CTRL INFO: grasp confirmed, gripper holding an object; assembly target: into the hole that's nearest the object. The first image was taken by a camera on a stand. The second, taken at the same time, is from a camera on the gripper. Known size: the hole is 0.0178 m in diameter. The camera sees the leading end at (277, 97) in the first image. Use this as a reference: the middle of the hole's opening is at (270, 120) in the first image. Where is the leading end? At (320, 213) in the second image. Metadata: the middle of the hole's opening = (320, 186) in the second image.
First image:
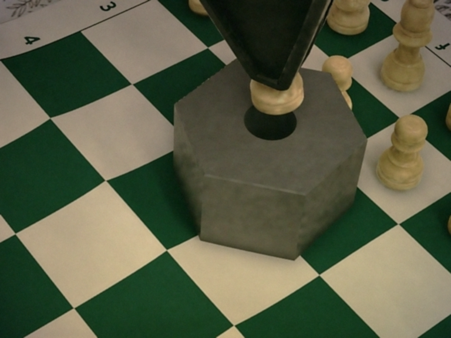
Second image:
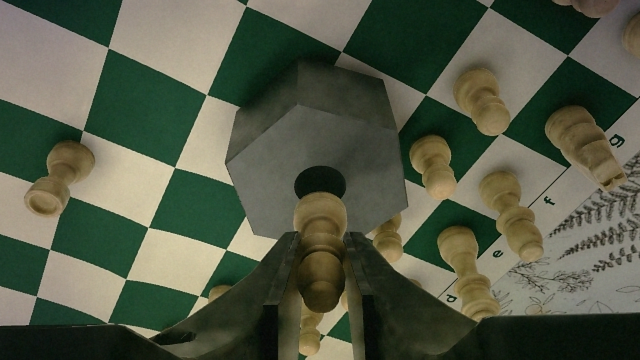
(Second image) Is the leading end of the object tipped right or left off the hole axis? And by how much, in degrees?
1 deg right
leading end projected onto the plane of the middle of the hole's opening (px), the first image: (274, 122)
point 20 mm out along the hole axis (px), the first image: (275, 78)
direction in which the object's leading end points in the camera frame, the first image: [0.11, 0.68, 0.72]
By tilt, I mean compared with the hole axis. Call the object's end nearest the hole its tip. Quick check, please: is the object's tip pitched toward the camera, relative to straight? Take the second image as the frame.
No
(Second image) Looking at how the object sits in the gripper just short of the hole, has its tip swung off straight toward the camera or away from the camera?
Its tip has swung 10° away from the camera.
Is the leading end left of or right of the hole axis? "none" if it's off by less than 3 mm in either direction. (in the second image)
none
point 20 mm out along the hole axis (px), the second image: (321, 226)
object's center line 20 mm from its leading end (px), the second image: (320, 249)
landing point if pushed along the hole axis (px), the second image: (319, 190)
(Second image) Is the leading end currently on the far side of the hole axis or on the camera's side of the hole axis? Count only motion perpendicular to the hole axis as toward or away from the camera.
far side
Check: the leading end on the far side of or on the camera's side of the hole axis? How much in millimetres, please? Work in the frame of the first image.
0.8 mm to the camera's side
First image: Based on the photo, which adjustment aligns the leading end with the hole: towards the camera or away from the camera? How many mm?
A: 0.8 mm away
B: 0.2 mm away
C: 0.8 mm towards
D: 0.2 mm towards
A
